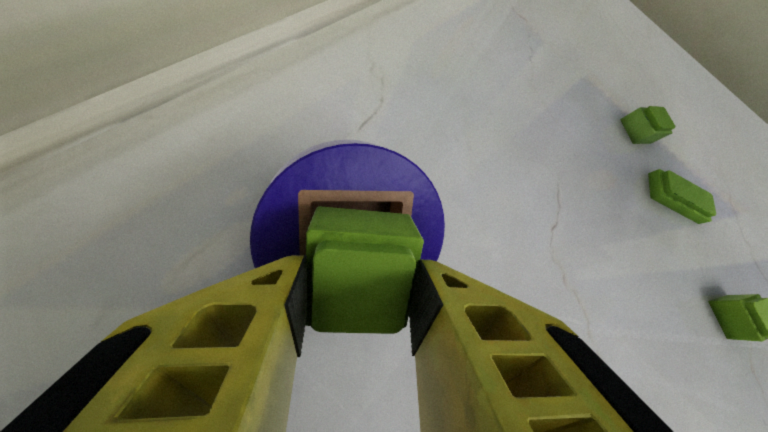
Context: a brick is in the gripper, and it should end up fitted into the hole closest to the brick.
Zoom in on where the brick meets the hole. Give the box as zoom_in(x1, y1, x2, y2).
zoom_in(270, 140, 470, 340)
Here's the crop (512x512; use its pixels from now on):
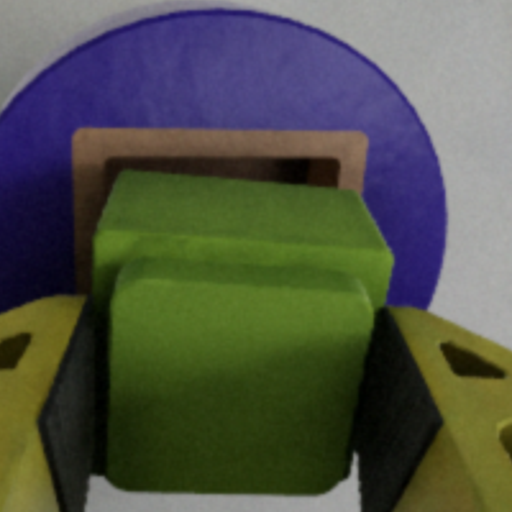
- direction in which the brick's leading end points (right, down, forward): [-0.10, -0.36, 0.93]
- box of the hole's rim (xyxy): [103, 156, 341, 373]
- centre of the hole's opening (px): (222, 266)

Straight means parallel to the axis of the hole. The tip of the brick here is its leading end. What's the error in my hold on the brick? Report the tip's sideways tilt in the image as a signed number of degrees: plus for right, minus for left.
9°
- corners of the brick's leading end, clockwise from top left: (118, 168), (361, 189), (325, 386), (108, 377)
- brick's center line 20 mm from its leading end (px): (234, 374)
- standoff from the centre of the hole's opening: 6.1 mm
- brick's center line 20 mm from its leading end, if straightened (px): (263, 368)
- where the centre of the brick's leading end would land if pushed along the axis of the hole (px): (222, 267)

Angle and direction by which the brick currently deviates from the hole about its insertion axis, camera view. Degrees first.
3° clockwise

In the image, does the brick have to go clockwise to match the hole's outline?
No.
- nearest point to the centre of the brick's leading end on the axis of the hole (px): (230, 285)

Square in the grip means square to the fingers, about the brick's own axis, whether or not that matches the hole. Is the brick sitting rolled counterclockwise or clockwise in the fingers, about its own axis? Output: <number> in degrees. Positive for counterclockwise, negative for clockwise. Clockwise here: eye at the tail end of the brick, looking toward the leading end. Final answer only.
-1
